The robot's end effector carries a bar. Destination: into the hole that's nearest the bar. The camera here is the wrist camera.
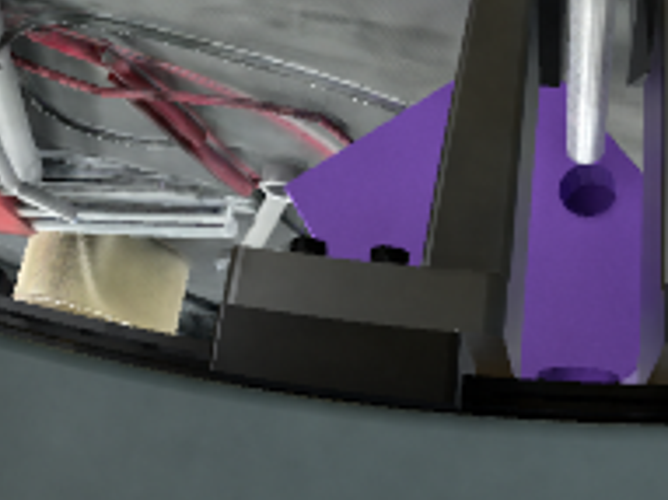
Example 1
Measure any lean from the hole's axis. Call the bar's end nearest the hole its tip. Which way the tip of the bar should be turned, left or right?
It should be turned to the right.

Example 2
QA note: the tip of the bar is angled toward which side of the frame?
Left

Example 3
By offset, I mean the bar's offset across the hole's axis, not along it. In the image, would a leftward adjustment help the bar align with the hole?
Yes

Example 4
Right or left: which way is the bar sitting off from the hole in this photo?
right

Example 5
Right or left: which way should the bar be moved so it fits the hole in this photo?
left

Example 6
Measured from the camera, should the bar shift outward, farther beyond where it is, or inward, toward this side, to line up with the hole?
Inward

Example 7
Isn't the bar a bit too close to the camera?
No

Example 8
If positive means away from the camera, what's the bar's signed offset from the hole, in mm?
+5 mm

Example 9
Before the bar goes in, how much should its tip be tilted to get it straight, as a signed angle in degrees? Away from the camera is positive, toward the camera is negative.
+3°

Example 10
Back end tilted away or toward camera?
away
